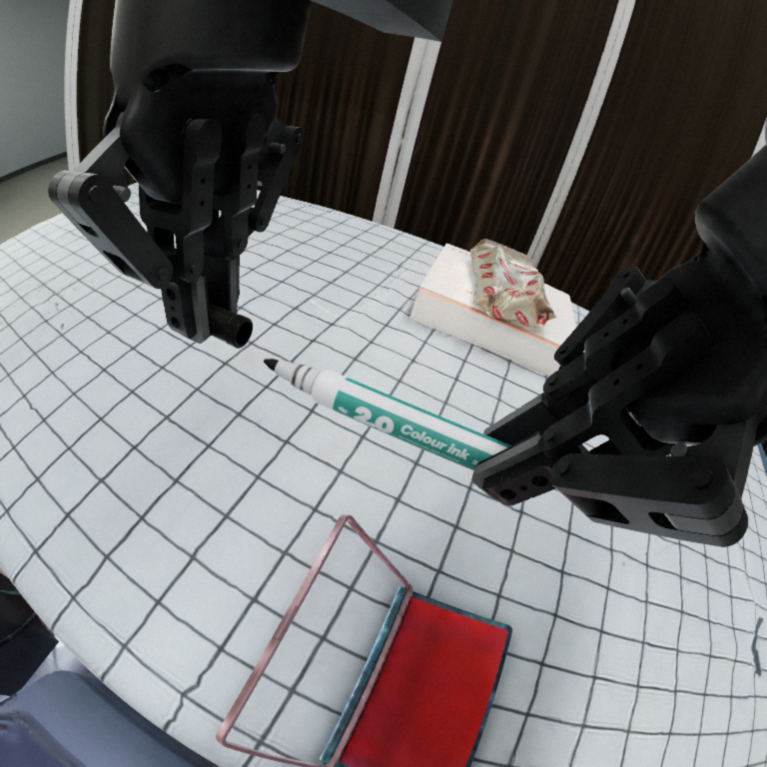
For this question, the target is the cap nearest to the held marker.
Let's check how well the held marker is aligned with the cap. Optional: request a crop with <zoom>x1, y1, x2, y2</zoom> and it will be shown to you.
<zoom>180, 250, 330, 400</zoom>
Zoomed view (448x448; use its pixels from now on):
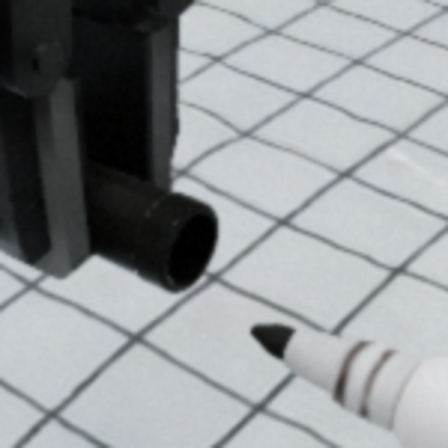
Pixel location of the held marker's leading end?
[252, 328]
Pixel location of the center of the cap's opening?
[192, 249]
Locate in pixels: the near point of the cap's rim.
[174, 240]
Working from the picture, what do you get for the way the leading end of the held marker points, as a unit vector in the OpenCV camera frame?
[-0.92, -0.38, 0.12]
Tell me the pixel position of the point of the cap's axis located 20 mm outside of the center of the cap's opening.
[290, 292]
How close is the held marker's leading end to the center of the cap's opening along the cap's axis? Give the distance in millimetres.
16.9 mm
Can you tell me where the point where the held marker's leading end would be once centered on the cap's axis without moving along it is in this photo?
[275, 285]
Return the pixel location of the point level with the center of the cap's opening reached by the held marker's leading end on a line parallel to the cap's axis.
[170, 291]
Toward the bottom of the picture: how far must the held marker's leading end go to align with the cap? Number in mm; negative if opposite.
-7.8
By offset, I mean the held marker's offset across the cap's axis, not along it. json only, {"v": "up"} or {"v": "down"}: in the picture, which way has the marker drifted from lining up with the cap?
{"v": "down"}
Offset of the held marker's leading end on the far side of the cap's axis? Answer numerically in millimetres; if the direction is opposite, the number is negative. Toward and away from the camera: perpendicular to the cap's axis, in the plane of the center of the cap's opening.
-1.1
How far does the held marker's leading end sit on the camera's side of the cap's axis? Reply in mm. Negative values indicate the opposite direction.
1.1
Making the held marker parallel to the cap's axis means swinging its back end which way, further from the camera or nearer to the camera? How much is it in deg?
Nearer, 2°
